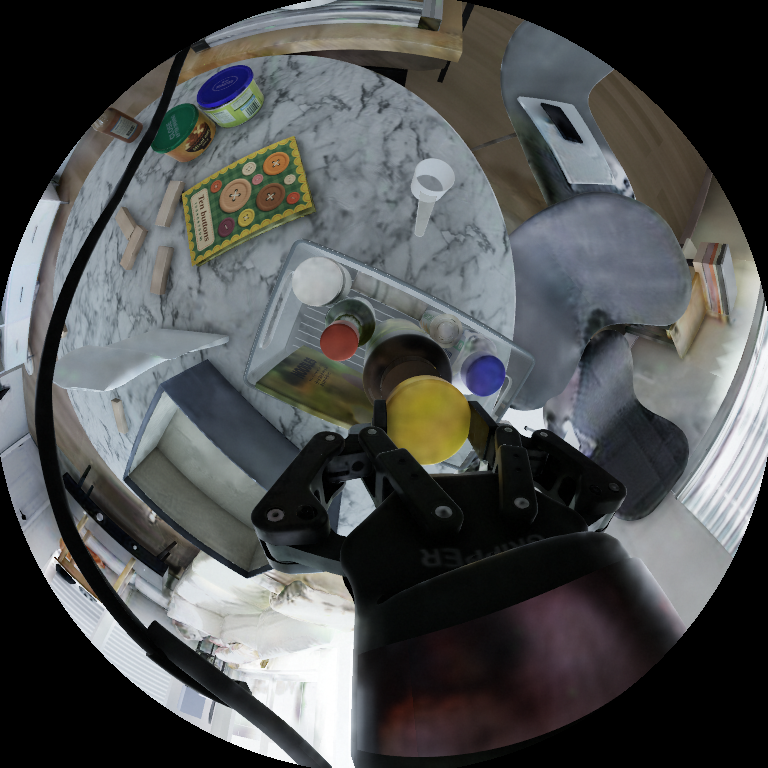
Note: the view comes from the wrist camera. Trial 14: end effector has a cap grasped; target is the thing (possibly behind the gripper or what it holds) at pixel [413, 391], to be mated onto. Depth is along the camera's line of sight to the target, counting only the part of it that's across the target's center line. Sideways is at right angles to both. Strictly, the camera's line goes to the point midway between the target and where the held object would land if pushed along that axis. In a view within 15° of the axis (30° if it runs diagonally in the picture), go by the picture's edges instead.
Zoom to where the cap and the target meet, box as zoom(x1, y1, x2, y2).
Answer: zoom(340, 320, 510, 490)
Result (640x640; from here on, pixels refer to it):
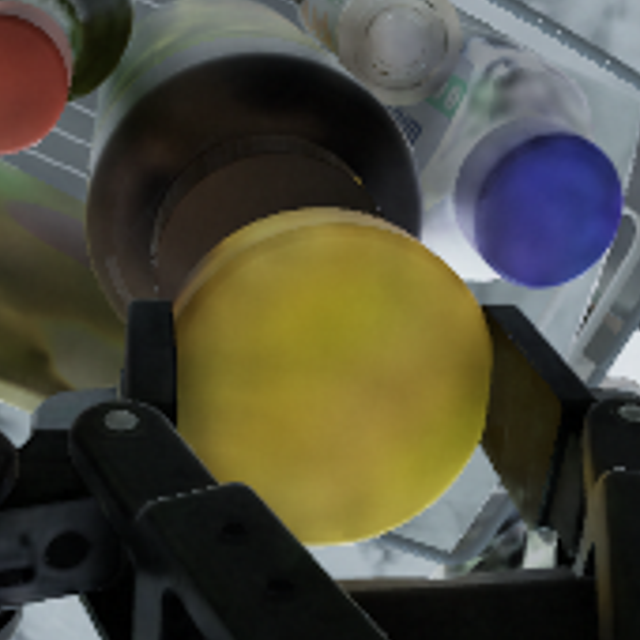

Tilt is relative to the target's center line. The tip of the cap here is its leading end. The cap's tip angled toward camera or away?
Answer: away

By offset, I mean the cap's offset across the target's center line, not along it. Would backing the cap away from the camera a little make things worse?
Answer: Yes

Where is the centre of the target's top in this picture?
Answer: (275, 269)

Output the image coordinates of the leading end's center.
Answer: (316, 367)

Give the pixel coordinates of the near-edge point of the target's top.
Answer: (232, 160)

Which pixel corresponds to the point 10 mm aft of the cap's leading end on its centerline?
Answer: (327, 387)

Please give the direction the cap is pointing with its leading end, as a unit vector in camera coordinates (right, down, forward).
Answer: [-0.04, -0.20, 0.98]

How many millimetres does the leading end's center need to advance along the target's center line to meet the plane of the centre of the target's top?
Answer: 38.0 mm

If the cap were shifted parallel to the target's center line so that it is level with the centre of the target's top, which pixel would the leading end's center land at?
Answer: (283, 282)
